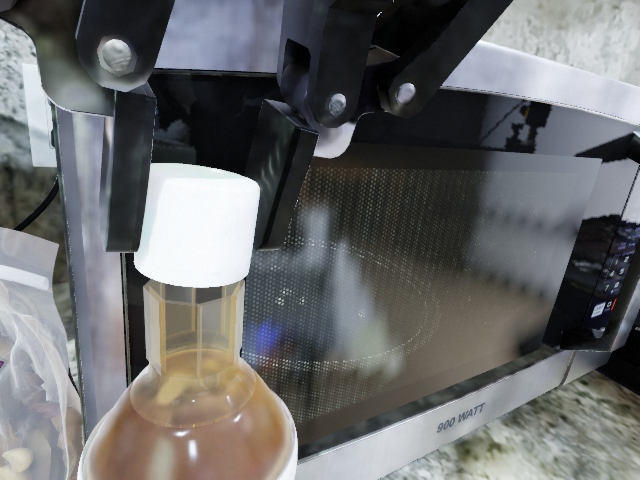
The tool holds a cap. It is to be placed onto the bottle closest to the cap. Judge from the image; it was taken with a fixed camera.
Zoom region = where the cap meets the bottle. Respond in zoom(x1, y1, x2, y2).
zoom(80, 160, 320, 400)
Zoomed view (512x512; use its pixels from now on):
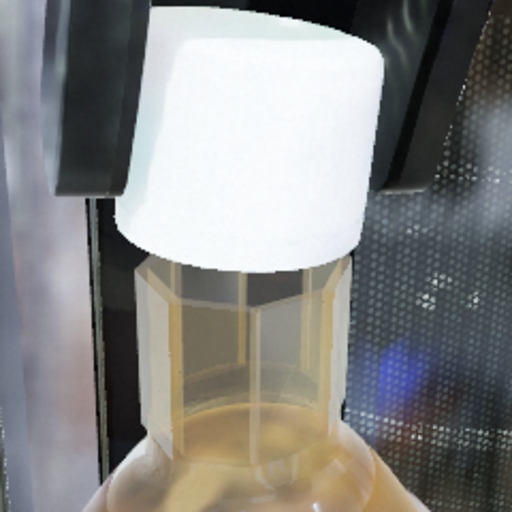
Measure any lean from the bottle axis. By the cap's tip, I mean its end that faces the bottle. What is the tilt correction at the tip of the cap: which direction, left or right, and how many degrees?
Right, 6°
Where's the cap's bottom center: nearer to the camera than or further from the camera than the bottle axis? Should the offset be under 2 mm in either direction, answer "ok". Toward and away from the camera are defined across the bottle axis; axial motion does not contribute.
Further
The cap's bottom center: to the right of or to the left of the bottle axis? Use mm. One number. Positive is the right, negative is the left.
-0.5
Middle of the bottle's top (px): (248, 262)
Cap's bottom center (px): (243, 221)
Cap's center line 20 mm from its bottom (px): (261, 69)
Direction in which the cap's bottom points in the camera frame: [-0.19, 0.94, 0.27]
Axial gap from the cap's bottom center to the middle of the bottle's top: 3.9 mm
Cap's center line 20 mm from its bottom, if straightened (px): (244, 68)
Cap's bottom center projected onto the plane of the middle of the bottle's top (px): (243, 249)
